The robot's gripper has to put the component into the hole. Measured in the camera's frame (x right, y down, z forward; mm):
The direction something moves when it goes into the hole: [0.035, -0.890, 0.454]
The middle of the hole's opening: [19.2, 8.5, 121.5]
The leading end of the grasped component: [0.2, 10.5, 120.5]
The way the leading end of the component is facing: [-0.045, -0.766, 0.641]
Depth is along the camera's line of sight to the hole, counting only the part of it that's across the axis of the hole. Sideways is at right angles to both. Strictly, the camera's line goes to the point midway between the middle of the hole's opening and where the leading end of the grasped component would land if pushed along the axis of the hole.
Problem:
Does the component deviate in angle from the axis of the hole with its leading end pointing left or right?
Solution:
left
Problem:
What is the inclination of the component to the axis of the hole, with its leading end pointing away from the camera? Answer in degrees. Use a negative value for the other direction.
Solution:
13
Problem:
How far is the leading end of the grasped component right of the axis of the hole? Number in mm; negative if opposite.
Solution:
-18.9
